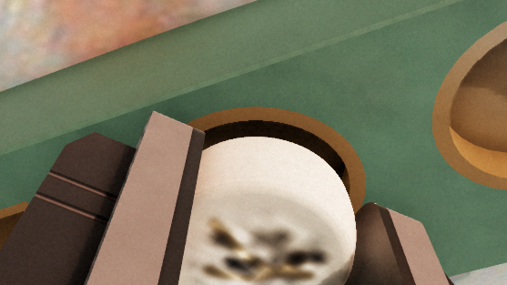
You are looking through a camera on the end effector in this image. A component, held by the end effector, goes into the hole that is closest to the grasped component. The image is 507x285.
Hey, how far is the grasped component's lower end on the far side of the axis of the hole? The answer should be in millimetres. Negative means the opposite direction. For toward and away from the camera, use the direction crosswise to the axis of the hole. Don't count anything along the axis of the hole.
-7
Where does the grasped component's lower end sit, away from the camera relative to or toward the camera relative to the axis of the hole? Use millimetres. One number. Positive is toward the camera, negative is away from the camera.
+7
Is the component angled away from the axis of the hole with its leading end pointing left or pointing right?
right
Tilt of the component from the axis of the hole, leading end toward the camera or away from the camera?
away
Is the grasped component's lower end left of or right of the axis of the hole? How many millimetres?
right, 1 mm
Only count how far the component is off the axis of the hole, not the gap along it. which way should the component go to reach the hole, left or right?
left
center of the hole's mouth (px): [255, 193]
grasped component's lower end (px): [259, 206]
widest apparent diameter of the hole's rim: 190 px
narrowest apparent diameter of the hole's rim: 133 px
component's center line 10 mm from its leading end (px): [254, 261]
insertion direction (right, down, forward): [-0.03, -0.62, 0.79]
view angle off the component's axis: 41 degrees
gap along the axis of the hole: 9 mm
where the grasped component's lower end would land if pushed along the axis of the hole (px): [259, 158]
